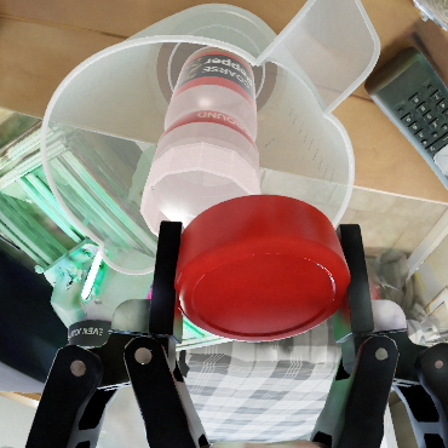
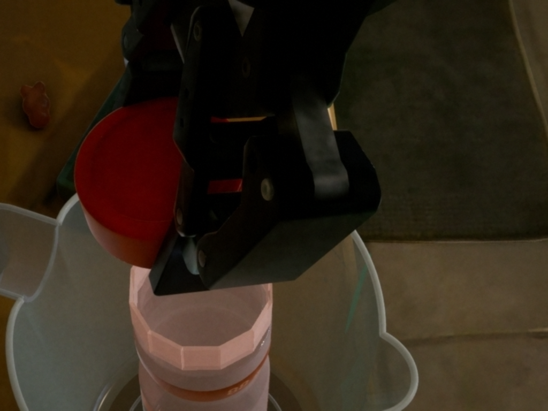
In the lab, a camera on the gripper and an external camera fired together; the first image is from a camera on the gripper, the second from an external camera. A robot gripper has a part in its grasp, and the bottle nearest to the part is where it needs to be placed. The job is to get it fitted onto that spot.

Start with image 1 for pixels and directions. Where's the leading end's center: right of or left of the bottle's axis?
right
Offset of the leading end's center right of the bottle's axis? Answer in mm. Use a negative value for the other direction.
21.7
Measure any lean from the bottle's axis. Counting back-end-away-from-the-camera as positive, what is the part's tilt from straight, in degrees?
-5 degrees
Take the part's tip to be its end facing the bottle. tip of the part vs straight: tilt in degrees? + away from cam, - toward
+5°
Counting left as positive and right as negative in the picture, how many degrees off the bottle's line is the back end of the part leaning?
-2°
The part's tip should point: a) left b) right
b
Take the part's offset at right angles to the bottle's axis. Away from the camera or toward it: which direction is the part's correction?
Away from the camera.
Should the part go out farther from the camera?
Yes
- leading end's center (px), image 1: (258, 255)
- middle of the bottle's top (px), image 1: (200, 215)
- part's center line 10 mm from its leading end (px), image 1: (260, 278)
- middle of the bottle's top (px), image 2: (201, 285)
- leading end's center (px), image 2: (168, 197)
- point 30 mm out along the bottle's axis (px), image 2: (199, 238)
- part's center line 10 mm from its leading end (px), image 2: (164, 180)
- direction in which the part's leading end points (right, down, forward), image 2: [0.06, 0.54, 0.84]
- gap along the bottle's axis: 22.6 mm
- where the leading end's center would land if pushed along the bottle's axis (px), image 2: (171, 233)
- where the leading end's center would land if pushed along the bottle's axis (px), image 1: (256, 209)
